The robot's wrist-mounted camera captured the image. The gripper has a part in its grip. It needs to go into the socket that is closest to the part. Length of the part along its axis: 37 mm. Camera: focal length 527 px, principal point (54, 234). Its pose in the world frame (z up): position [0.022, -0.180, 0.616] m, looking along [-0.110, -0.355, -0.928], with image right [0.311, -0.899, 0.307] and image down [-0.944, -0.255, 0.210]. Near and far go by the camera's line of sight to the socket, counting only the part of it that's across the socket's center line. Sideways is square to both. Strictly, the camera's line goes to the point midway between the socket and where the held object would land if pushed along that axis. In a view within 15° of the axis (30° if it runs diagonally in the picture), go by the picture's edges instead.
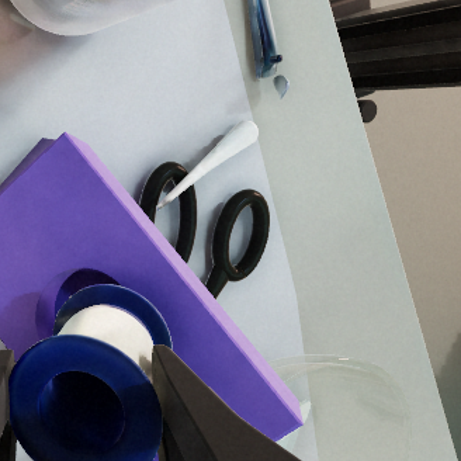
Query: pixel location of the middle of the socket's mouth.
(85, 323)

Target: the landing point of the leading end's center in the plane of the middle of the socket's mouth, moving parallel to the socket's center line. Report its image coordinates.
(123, 335)

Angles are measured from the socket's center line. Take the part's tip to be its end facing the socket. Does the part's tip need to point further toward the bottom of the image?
Yes

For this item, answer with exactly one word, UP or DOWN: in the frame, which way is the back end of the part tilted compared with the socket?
DOWN

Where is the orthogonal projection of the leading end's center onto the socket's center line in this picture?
(70, 330)

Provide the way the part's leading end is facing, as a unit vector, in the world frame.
[0.13, -0.54, -0.83]

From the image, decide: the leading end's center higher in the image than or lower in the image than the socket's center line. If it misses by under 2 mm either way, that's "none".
lower

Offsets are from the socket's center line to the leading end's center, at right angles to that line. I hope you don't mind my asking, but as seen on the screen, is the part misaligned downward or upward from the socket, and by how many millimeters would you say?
Downward, 7.9 mm

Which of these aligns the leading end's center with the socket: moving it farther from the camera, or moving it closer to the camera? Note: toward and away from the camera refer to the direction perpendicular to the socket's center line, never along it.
farther

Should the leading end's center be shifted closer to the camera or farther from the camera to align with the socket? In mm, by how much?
8.2 mm farther

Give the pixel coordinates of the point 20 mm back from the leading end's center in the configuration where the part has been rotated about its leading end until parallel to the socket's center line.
(87, 359)

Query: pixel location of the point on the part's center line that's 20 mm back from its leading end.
(95, 375)

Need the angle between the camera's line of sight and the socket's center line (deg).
20

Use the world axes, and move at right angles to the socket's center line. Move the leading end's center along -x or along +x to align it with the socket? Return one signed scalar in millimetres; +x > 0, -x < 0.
-1.2

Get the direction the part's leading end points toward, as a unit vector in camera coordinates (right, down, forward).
[0.27, -0.16, 0.95]

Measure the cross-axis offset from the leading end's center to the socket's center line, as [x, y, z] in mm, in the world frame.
[-1.2, 8.5, -7.5]

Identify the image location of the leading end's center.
(111, 343)
